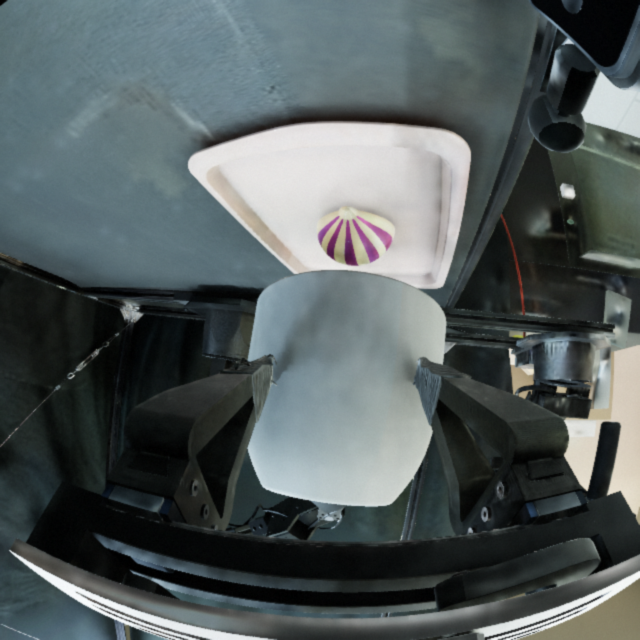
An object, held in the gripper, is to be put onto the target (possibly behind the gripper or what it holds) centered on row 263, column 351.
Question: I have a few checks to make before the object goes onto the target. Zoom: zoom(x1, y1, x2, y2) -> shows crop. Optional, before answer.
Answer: zoom(230, 180, 500, 450)
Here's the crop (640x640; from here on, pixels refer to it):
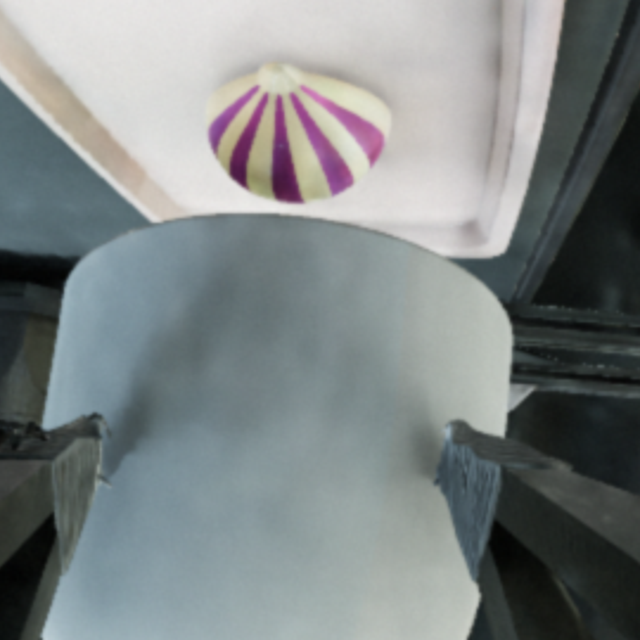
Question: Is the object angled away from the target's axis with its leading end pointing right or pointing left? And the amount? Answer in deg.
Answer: 0°
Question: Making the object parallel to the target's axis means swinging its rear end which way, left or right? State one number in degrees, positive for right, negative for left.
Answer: 0
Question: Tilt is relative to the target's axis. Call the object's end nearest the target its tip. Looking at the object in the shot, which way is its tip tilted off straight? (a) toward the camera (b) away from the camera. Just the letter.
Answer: b
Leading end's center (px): [286, 336]
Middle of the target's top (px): [288, 196]
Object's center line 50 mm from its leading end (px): [264, 511]
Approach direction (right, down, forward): [0.13, -0.97, 0.18]
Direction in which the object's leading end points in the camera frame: [0.14, -0.89, 0.43]
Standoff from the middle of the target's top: 41 mm
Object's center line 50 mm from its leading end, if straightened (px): [263, 516]
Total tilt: 15°
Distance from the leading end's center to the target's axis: 4 mm
